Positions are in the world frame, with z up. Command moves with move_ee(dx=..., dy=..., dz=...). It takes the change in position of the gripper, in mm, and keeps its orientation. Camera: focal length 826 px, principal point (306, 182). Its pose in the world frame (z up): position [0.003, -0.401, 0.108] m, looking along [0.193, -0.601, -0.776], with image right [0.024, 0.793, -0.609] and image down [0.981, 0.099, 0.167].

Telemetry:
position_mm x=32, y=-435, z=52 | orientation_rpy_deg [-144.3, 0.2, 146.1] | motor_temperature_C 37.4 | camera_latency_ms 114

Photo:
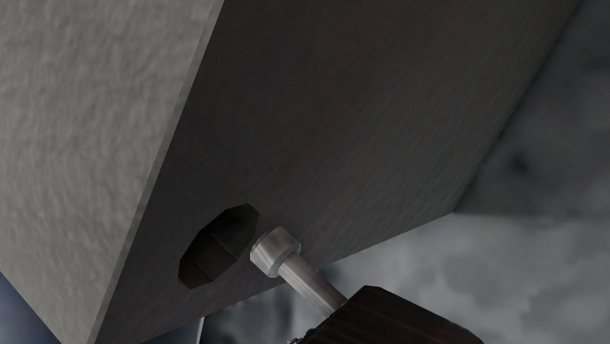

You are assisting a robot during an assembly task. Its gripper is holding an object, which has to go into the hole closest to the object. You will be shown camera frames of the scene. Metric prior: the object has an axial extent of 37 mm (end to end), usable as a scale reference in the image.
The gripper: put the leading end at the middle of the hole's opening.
move_ee(dx=1, dy=-4, dz=2)
